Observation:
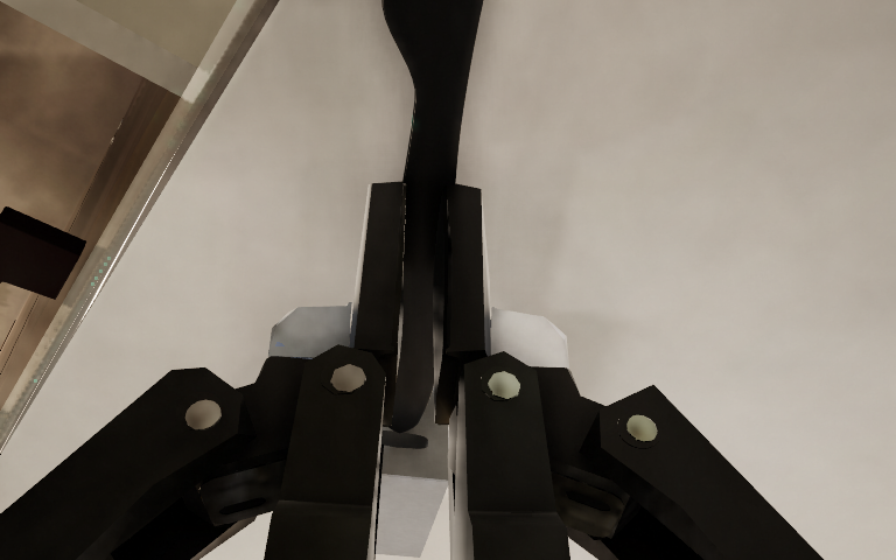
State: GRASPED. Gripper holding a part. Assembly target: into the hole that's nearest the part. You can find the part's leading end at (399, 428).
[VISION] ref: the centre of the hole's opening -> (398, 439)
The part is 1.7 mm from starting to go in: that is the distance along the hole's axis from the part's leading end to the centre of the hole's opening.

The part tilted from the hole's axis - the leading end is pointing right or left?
Right

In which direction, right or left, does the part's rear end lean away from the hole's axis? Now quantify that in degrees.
Left, 6 degrees

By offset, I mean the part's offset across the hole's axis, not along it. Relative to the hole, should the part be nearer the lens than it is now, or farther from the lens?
Nearer

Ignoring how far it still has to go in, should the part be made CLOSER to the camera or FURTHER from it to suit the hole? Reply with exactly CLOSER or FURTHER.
CLOSER

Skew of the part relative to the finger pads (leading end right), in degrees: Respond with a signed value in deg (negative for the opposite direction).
-1

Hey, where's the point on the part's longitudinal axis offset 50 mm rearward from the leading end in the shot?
(415, 279)

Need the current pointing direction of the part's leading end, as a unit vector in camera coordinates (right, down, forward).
[-0.10, 0.70, 0.70]

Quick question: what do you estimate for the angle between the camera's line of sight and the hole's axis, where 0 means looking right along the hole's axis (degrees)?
34 degrees

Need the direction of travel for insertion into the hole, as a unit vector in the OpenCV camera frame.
[-0.20, 0.69, 0.70]

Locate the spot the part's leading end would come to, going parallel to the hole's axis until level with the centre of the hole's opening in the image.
(398, 432)

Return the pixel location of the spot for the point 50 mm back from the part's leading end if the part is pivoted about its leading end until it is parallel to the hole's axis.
(440, 284)

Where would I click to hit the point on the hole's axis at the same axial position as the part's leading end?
(399, 435)
